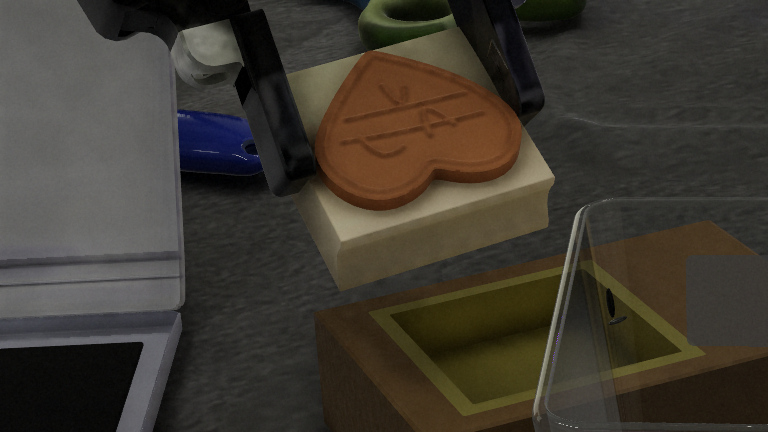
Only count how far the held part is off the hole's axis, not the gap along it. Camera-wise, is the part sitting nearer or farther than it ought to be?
farther
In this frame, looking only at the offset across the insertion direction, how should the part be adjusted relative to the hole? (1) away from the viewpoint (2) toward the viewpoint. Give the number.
2
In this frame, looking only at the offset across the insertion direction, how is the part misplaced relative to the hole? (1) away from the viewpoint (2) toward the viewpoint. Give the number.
1
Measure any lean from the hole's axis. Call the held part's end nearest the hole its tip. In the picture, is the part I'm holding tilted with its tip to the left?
Yes
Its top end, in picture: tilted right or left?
right
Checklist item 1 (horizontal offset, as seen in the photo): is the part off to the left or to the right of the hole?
Left
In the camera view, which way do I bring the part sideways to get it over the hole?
To the right
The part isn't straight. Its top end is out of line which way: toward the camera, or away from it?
toward
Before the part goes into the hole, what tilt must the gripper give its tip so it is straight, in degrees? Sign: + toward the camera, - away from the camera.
+27°
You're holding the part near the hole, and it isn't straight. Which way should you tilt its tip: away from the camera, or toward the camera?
toward
